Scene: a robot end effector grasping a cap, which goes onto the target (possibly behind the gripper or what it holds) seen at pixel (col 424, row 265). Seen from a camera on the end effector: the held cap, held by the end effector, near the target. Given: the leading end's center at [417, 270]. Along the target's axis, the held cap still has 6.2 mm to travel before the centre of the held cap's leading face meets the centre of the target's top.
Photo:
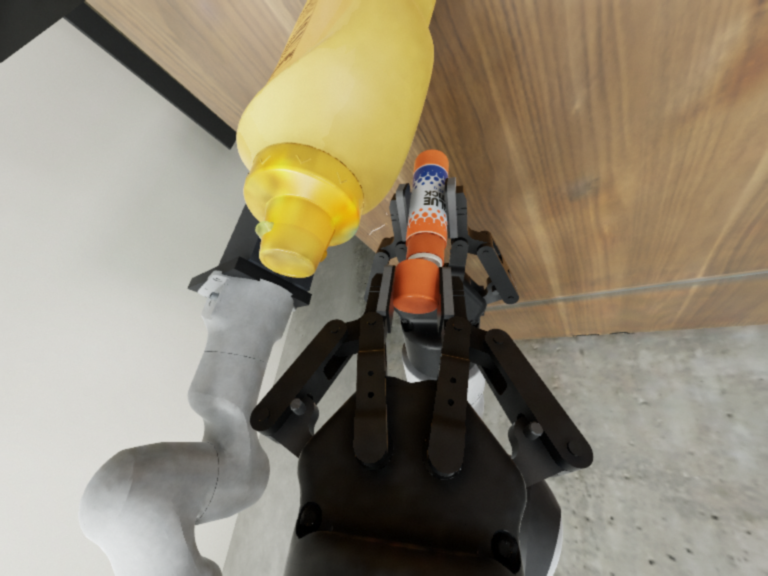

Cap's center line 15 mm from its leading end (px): [415, 291]
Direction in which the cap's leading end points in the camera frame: [0.10, -0.89, 0.43]
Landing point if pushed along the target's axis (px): [417, 261]
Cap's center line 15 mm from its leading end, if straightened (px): [415, 291]
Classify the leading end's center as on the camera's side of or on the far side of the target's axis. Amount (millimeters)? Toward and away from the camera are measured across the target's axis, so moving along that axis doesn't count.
Camera's side, 4.7 mm
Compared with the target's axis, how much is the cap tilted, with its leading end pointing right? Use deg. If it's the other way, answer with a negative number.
-0.7
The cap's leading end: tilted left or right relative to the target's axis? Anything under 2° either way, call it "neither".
neither
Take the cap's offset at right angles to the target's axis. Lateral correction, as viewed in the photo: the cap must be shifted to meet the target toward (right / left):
Right
